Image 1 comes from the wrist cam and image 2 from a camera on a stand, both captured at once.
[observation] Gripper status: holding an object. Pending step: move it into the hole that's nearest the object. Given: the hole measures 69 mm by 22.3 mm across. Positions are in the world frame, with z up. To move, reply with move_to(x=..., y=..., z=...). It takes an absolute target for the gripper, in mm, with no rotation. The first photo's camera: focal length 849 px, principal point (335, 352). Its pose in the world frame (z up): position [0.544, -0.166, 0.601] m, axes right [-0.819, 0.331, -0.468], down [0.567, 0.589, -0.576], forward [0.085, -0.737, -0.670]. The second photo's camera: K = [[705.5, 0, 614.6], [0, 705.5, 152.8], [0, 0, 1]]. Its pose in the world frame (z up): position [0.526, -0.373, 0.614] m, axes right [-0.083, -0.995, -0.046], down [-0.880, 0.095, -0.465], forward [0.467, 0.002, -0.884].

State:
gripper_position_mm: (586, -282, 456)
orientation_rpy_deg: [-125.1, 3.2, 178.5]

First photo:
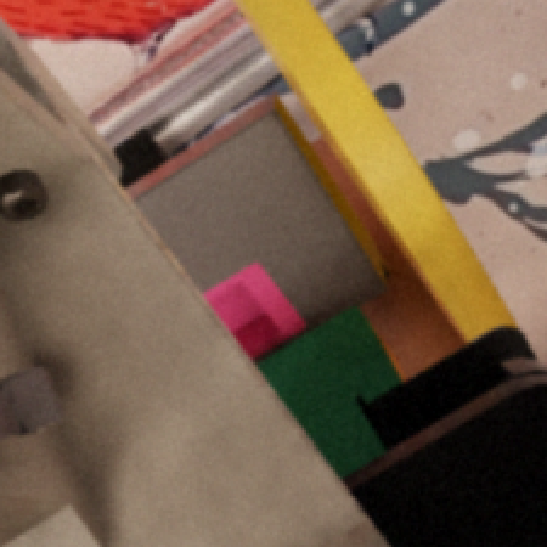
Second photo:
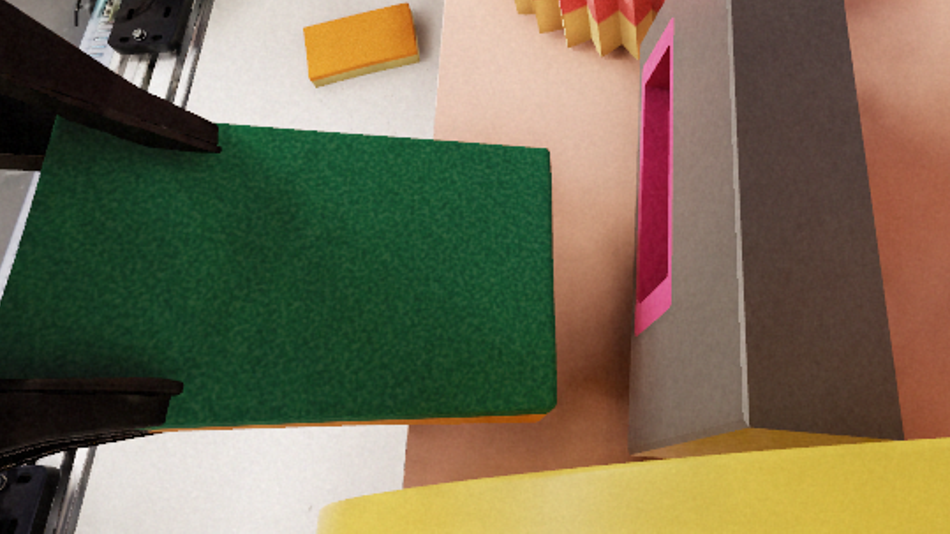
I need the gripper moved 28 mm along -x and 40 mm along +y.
move_to(x=558, y=-242, z=456)
